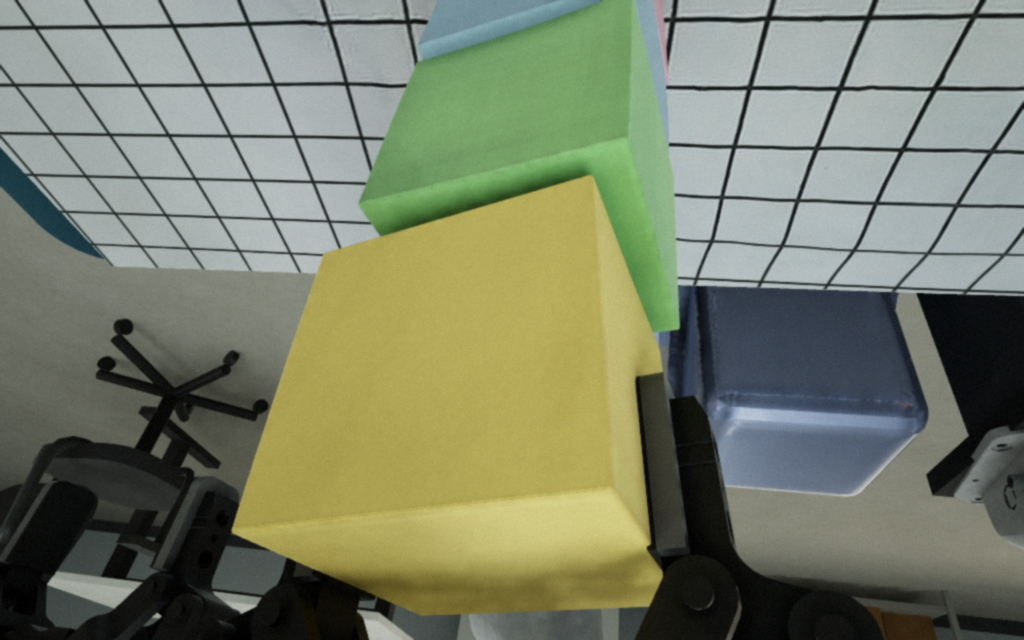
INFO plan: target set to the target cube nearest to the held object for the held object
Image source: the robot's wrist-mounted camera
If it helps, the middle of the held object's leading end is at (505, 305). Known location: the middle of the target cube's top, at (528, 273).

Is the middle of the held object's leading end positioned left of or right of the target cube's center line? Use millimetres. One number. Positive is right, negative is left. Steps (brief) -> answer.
Leading end at (505, 305), target cube at (528, 273)
Gap along the axis ≈ 7.8 mm
Pushed straight on, it lands at (509, 284)
Its miss has a component of 17.8 px left
Scale that way ≈ 3.53 px/mm
Offset = 17.8 / 3.53 = 5.0 mm
So: -5.0
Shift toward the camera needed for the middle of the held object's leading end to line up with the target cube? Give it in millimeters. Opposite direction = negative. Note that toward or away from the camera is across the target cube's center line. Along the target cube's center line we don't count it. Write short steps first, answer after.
Leading end at (505, 305), target cube at (528, 273)
Gap along the axis ≈ 7.8 mm
Pushed straight on, it lands at (509, 284)
Its miss has a component of 13.3 px away from the camera
Scale that way ≈ 2.31 px/mm
Offset = 13.3 / 2.31 = 5.8 mm
So: 5.8
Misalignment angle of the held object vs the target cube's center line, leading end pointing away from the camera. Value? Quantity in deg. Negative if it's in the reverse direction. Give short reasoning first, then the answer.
Leading end at (505, 305)
50 mm back along its center line: (494, 475)
If it were straight, that would be at (475, 475)
The difference has a component of 1.8 px toward the camera
At about 1.67 px/mm, that's 1.8 / 1.67 = 1.1 mm
Its tail end leans asin(1.1 / 50) = 1° that way, so its leading end points away from the camera
So: 1
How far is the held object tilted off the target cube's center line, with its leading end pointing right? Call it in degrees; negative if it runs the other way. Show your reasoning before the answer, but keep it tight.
Leading end at (505, 305)
50 mm back along its center line: (494, 475)
If it were straight, that would be at (475, 475)
The difference has a component of 18.5 px right
At about 4.39 px/mm, that's 18.5 / 4.39 = 4.2 mm
Its tail end leans asin(4.2 / 50) = 5° that way, so its leading end points left
So: -5
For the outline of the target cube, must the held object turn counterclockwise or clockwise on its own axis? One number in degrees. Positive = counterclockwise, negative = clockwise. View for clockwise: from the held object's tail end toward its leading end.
-1
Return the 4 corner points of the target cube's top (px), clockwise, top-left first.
(351, 206), (629, 139), (682, 331), (466, 356)
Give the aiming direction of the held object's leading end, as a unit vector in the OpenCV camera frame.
[0.04, -0.79, 0.61]
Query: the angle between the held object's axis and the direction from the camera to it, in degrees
51°
